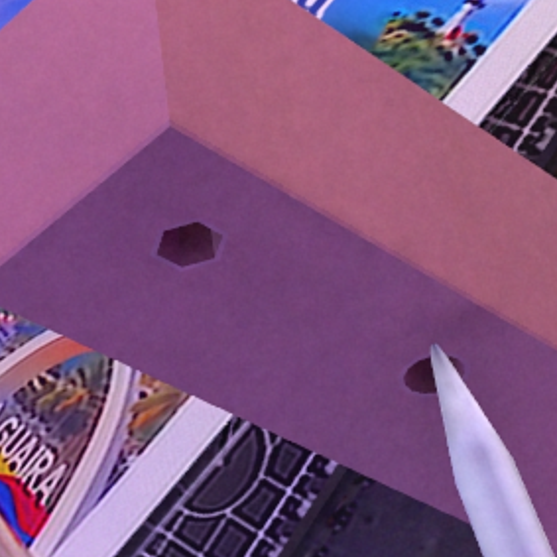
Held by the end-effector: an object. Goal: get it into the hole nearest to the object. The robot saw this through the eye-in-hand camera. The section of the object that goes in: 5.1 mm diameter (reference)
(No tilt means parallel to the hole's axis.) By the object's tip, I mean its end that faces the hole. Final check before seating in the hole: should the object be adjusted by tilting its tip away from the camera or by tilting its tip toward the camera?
It should be adjusted by tilting its tip 9° toward the camera.

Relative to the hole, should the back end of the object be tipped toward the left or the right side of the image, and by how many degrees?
Toward the left side, 6 degrees

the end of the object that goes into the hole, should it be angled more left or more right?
right

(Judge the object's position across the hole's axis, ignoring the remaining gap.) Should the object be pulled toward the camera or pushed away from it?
pushed

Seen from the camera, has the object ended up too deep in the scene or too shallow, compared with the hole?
Too shallow
